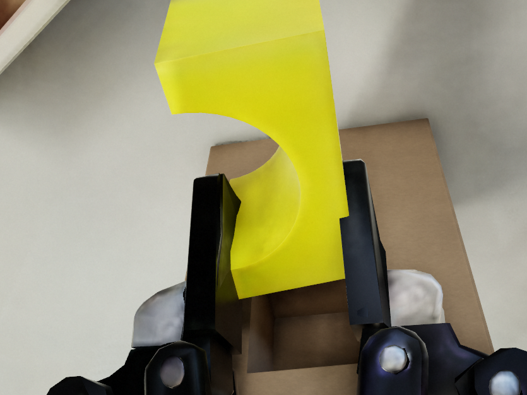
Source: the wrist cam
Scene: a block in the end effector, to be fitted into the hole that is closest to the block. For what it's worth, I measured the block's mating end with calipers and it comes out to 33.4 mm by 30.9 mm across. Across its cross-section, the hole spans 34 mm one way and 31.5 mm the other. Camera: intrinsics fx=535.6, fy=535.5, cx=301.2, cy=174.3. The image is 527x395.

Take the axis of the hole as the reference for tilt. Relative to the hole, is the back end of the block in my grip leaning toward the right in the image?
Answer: Yes

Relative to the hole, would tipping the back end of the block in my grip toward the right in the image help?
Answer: No

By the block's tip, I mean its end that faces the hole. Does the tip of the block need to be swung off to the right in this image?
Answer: Yes.

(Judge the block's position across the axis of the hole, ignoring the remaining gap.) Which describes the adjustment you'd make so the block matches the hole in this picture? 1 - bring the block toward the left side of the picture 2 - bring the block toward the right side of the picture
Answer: 1

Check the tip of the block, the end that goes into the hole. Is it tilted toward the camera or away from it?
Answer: Toward the camera

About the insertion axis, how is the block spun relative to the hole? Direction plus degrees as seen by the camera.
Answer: CCW 6°

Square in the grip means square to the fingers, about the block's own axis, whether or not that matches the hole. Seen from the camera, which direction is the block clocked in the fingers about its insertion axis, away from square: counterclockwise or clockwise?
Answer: counterclockwise

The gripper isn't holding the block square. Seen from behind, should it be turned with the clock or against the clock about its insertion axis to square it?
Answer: It should be turned with the clock.

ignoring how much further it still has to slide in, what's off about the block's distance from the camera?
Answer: it's too far

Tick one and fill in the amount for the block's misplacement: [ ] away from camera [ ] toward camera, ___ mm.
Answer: Away from camera, 9.0 mm
